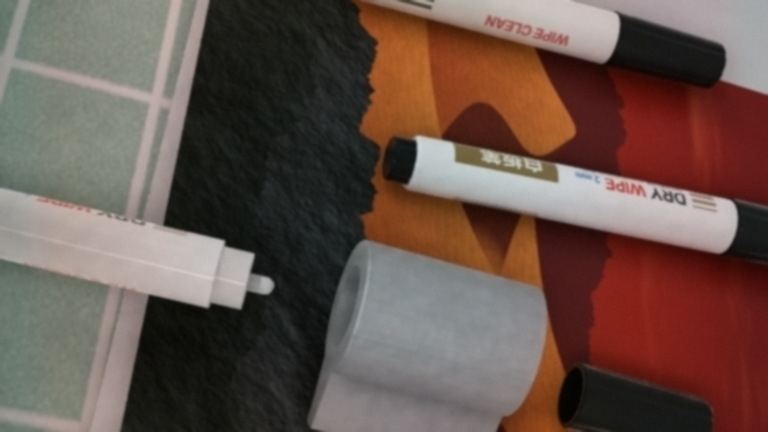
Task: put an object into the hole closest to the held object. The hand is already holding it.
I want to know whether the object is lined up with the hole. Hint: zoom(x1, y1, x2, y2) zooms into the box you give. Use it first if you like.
zoom(80, 22, 490, 432)
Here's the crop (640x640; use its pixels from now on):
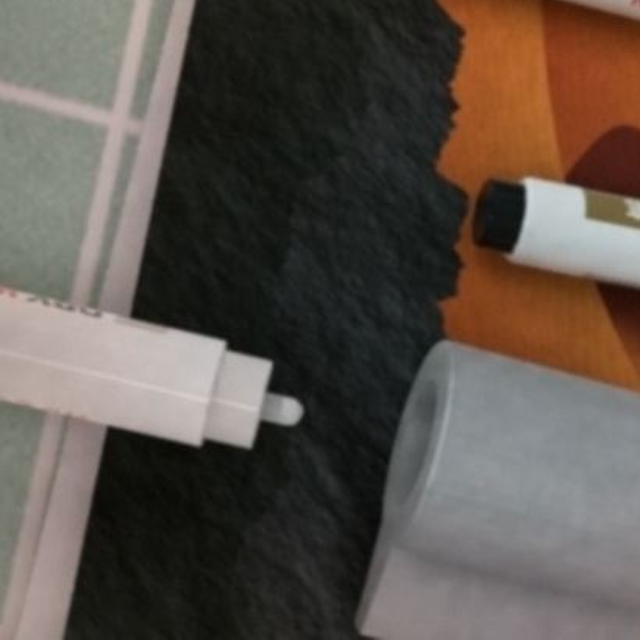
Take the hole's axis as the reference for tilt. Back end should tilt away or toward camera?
toward
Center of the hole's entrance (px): (415, 442)
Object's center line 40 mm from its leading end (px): (32, 350)
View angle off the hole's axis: 78.4°
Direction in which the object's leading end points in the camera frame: [0.97, 0.23, 0.06]
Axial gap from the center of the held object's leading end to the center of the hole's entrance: 17.5 mm
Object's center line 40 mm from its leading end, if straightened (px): (31, 343)
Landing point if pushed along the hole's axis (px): (415, 444)
